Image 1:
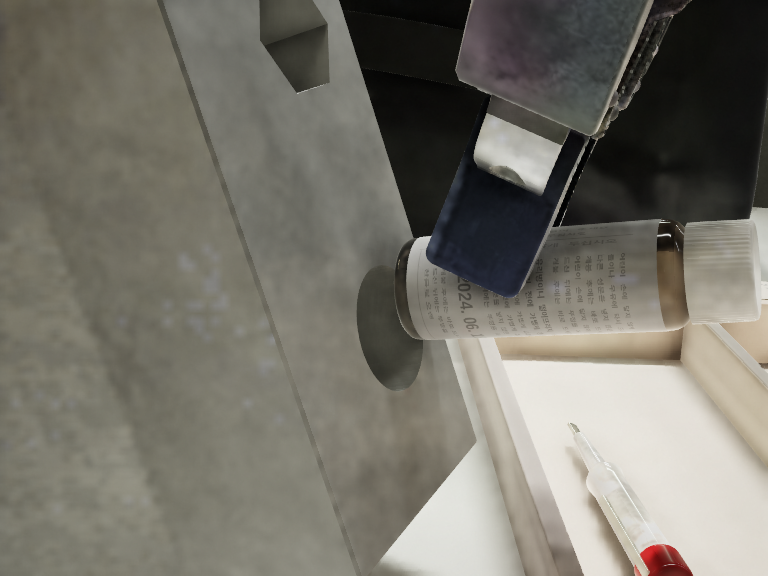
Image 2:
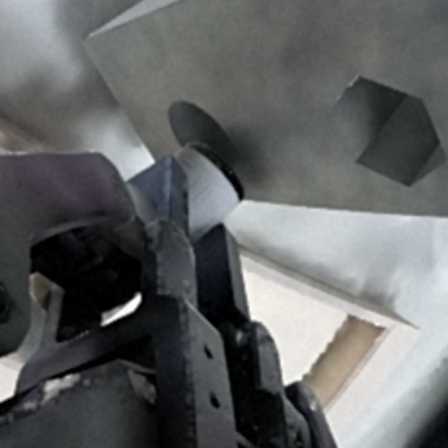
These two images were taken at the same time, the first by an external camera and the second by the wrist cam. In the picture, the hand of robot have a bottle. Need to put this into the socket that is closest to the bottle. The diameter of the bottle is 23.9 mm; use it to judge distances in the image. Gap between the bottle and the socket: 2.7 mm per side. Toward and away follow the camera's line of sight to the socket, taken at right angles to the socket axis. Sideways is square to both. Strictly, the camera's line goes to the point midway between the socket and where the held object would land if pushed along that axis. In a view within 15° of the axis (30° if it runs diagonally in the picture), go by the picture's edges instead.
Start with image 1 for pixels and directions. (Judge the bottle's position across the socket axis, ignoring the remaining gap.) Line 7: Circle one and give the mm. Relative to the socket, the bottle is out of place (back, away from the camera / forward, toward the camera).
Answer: Back, away from the camera, 6.2 mm
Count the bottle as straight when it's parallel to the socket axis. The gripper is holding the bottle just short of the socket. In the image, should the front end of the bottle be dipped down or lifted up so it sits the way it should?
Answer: down
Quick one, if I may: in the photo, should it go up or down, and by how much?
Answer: Down, 8.0 mm
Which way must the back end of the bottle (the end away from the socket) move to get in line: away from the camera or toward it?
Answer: Toward it
